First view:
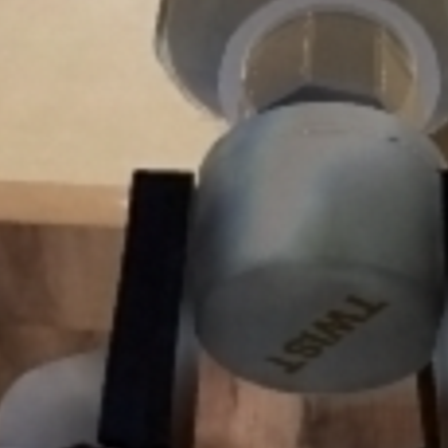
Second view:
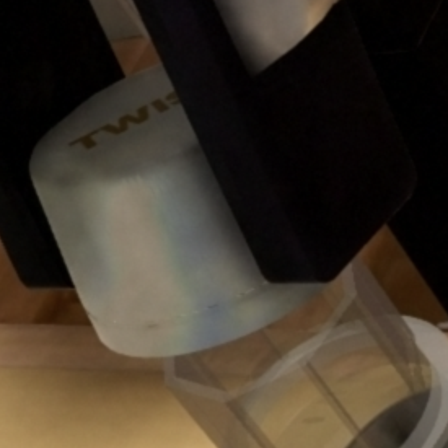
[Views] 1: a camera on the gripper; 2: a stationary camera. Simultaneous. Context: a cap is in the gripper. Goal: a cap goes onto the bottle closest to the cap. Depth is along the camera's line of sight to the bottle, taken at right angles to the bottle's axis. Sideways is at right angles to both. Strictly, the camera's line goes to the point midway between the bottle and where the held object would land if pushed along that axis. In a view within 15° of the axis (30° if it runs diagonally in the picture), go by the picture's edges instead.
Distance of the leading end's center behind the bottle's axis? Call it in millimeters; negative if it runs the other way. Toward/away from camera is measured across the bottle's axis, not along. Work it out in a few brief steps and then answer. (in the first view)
The first view: leading end at (323, 190), bottle at (325, 163)
The second view: leading end at (228, 275), bottle at (256, 310)
Let g be the gap along the axis, d the offset away from the first view's camera, and s the offset to the right in the first view
s ≈ -0.1 mm
In the first view it looks 3.3 mm out along the axis: 0.54 g + 0.84 d = 3.3
In the second view it looks 5.0 mm out along the axis: 0.8 g + 0.34 d + 0.49 s = 5.0
Solving: g = 6.4 mm, d = -0.2 mm
So: -0.2
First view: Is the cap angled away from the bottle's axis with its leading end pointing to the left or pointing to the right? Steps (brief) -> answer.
Leading end at (323, 190)
20 mm back along its center line: (320, 323)
If it were straight, that would be at (317, 291)
The difference has a component of 4.7 px to the right
At about 8.91 px/mm, that's 4.7 / 8.91 = 0.5 mm
Its tail end leans asin(0.5 / 20) = 1° that way, so its leading end points to the left
So: left
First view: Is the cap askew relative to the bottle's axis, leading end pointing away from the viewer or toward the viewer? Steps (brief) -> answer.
Leading end at (323, 190)
20 mm back along its center line: (320, 323)
If it were straight, that would be at (317, 291)
The difference has a component of 36.5 px away from the viewer
At about 6.8 px/mm, that's 36.5 / 6.8 = 5.4 mm
Its tail end leans asin(5.4 / 20) = 16° that way, so its leading end points toward the viewer
So: toward
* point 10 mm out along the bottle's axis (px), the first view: (322, 208)
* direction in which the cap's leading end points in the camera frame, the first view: [0.01, -0.64, 0.77]
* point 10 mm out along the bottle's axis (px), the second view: (212, 253)
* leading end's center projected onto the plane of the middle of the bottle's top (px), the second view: (255, 311)
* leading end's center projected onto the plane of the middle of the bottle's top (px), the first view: (324, 162)
